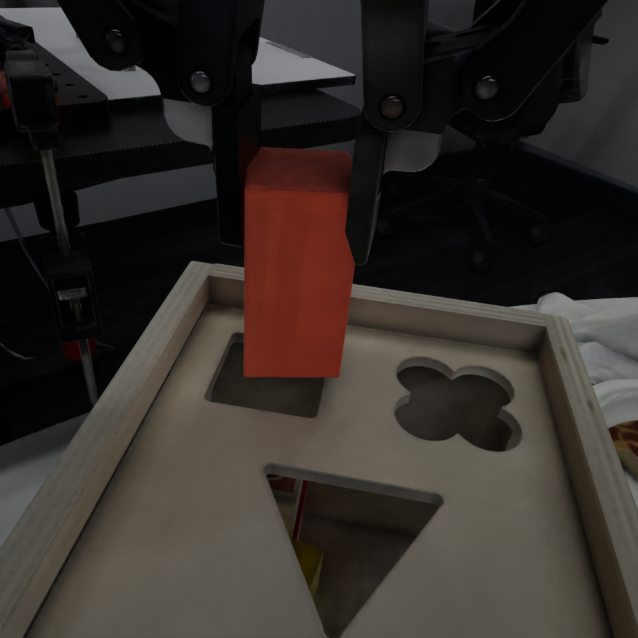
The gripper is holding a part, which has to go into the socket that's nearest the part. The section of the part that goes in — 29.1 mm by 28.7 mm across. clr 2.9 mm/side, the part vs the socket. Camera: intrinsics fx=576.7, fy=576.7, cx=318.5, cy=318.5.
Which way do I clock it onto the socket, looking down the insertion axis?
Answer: Clockwise

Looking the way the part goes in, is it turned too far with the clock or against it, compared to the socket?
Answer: Against it

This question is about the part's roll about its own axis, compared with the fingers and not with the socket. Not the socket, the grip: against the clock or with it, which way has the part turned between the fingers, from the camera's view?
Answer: against

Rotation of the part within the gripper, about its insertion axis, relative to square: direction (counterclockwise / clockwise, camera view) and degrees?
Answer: counterclockwise, 14.5°

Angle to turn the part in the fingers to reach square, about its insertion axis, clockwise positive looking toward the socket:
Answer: +14.5°

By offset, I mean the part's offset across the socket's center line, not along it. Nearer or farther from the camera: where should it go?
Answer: nearer

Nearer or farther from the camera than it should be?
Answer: farther

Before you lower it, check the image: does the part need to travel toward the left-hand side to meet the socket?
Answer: Yes

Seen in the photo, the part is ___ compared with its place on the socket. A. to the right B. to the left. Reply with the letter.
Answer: A
